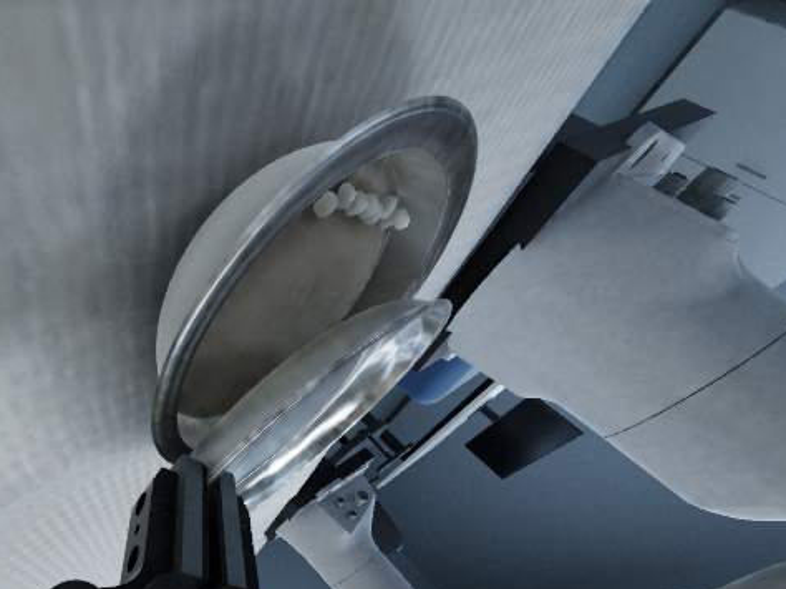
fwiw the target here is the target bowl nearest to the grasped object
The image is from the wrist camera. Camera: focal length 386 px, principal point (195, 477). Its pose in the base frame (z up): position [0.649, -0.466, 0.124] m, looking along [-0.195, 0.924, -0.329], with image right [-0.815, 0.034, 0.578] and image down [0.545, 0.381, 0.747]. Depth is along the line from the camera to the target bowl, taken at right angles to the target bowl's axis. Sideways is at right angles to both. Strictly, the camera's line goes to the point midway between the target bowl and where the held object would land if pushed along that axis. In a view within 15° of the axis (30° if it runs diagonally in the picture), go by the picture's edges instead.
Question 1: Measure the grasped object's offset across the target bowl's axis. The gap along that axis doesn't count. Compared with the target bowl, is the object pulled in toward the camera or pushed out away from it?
Pushed out
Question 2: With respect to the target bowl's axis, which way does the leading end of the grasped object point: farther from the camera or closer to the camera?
closer
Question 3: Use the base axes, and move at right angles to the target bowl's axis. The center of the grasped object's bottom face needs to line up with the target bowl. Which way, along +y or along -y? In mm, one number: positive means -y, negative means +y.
28
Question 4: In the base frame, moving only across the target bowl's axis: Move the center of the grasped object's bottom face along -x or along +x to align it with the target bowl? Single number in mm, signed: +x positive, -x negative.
-20
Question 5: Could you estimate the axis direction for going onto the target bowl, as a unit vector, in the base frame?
[0.00, 0.00, -1.00]
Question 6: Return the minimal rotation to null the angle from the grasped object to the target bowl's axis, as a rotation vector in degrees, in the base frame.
[4, 2, 0]
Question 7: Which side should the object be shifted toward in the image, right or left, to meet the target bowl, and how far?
Right, 32 mm
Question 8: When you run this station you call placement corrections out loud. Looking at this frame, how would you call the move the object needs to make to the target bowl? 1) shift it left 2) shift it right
2
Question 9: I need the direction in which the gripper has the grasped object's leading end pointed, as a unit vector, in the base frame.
[0.03, -0.08, -1.00]
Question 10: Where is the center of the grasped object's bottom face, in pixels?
(271, 426)
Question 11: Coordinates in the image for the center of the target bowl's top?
(309, 345)
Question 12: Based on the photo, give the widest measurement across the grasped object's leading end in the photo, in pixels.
294
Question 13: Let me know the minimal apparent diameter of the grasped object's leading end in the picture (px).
69
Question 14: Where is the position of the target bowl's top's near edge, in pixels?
(247, 233)
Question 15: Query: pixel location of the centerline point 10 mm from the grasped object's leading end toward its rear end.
(286, 443)
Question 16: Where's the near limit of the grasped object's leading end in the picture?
(225, 407)
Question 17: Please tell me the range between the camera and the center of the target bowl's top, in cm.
15.8 cm
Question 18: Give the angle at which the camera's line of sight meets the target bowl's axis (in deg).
68
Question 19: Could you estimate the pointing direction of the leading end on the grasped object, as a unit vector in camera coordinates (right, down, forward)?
[-0.61, -0.75, 0.25]
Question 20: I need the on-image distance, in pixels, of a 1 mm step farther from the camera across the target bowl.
1.1
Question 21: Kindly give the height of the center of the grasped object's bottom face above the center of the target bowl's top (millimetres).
8
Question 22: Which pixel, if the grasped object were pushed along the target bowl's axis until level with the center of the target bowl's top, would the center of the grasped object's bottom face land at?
(258, 412)
